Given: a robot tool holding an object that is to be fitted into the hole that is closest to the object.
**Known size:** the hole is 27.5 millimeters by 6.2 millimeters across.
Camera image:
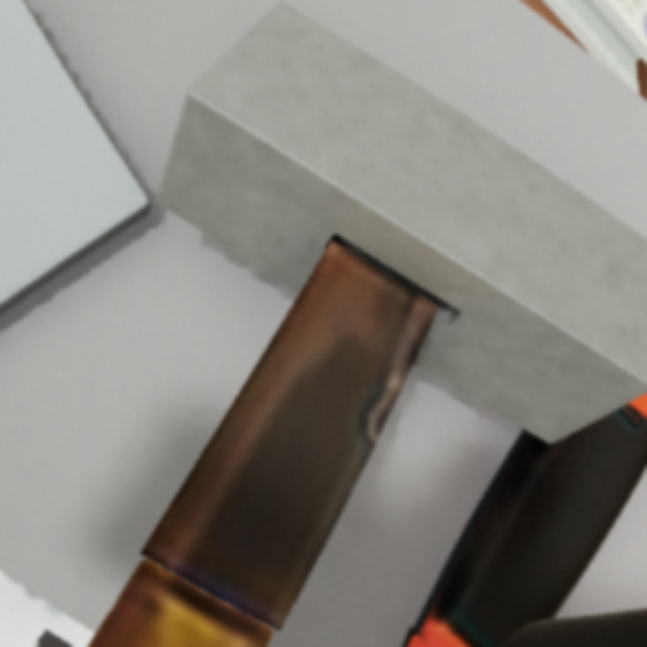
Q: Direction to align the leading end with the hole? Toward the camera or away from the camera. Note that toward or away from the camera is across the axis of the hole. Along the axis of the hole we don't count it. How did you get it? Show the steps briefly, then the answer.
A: Leading end at (385,275), hole at (392,281)
Gap along the axis ≈ 0.8 mm
Pushed straight in, it lands at (386,272)
Its miss has a component of 5.6 px toward the camera
Scale that way ≈ 3.43 px/mm
Offset = 5.6 / 3.43 = 1.6 mm
Answer: Away

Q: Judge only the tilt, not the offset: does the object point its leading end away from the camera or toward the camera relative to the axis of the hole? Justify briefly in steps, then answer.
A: If it were straight, the object would be seen about 52° from end-on
It's seen about 56° from end-on
Its rear end leans 56 - 52 = 4° away from the camera, so its leading end points toward the camera
Answer: Toward

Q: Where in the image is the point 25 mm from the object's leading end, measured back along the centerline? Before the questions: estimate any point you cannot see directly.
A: (324,389)

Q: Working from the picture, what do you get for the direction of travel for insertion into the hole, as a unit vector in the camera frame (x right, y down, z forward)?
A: [0.40, -0.63, 0.67]

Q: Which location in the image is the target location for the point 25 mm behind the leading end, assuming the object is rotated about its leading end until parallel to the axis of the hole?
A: (329,385)

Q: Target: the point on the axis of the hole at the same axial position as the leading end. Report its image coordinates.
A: (390,284)
